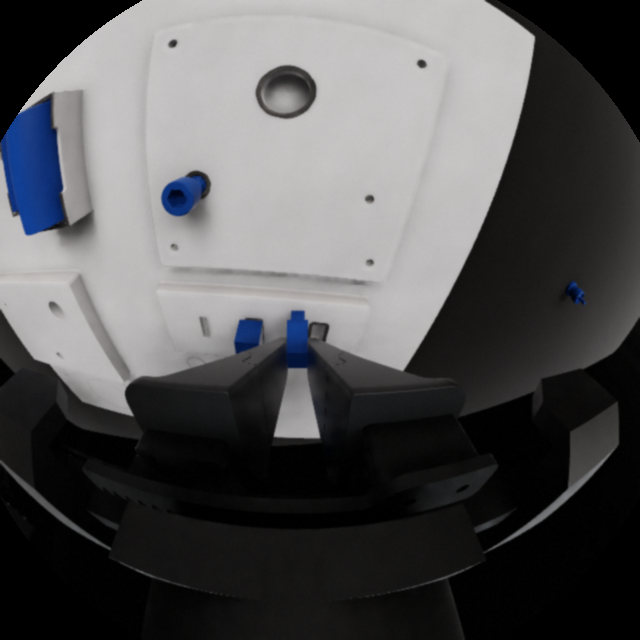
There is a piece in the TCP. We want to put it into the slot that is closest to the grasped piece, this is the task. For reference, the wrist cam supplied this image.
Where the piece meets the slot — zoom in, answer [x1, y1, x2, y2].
[230, 270, 350, 390]
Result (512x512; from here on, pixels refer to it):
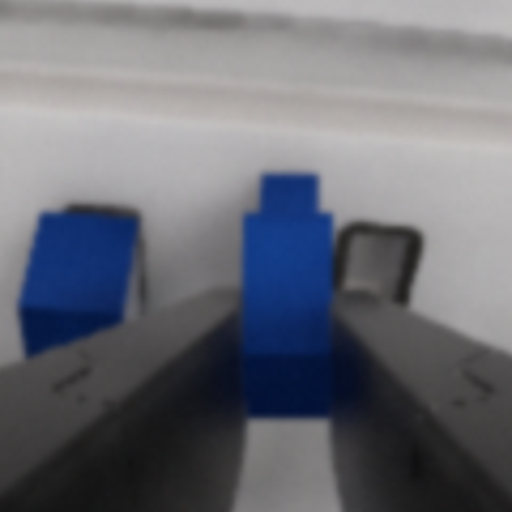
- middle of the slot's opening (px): (370, 287)
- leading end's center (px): (290, 234)
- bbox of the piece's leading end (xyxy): [261, 172, 318, 291]
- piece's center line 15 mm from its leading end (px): (289, 315)
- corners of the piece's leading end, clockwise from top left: (261, 172), (318, 172), (317, 291), (265, 291)
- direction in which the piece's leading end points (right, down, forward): [-0.05, -0.59, 0.81]
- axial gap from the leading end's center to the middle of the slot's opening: 0.0026 m
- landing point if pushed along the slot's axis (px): (291, 220)
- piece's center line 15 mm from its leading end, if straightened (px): (290, 326)
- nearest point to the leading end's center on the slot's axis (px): (371, 301)
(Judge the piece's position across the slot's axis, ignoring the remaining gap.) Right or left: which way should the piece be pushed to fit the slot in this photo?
It should be pushed to the right.
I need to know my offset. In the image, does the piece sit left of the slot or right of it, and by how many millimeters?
Left of it, 10.1 mm
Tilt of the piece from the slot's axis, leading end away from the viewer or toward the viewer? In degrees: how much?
away, 7°
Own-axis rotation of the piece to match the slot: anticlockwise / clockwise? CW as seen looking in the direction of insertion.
clockwise
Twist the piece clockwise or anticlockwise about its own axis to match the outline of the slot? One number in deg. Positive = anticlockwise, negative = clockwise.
-6
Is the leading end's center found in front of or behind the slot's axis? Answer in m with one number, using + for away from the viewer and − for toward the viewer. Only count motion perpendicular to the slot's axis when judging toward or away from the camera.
-0.0126
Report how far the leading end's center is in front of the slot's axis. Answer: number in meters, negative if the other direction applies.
+0.0126
